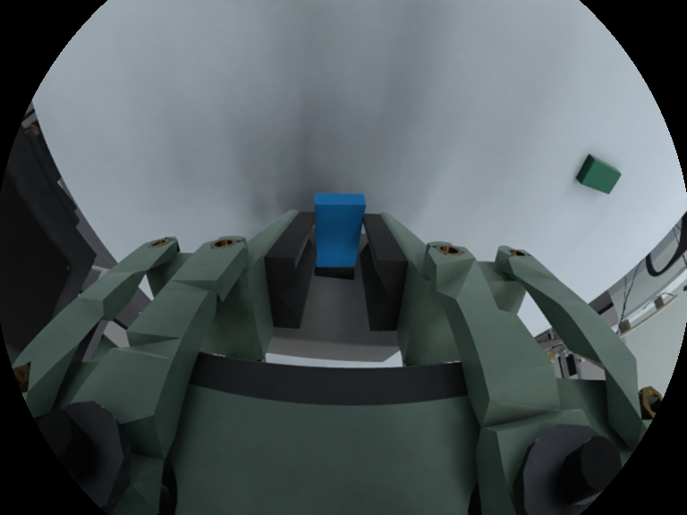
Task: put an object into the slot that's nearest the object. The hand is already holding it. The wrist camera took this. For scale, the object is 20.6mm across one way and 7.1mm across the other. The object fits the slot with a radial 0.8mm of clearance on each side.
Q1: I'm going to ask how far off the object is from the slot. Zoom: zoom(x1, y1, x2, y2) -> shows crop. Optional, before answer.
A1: zoom(250, 180, 380, 310)
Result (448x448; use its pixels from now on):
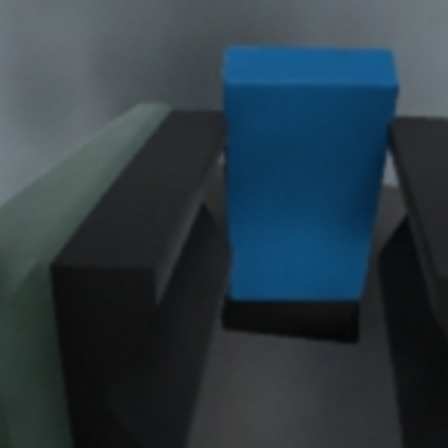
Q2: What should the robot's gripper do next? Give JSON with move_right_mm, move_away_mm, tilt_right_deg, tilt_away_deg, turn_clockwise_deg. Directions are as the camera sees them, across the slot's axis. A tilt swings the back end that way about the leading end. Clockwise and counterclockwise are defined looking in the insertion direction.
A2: {"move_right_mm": 0.4, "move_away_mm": -3.7, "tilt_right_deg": 5, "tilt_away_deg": 1, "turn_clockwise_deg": 4}
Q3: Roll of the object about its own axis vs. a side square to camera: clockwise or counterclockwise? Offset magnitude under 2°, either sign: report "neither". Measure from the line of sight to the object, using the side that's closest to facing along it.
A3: counterclockwise
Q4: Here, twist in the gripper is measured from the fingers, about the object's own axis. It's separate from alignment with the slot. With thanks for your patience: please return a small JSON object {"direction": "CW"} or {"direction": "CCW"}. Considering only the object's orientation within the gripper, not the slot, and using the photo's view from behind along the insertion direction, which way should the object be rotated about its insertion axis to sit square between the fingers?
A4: {"direction": "CW"}
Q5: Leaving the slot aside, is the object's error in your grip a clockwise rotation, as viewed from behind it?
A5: No
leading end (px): (295, 282)
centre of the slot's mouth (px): (290, 314)
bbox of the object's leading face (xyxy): [229, 264, 361, 301]
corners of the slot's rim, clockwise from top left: (223, 283), (358, 299), (358, 344), (218, 329)
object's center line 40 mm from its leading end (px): (309, 89)
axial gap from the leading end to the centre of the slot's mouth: 3.5 mm
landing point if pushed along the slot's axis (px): (292, 295)
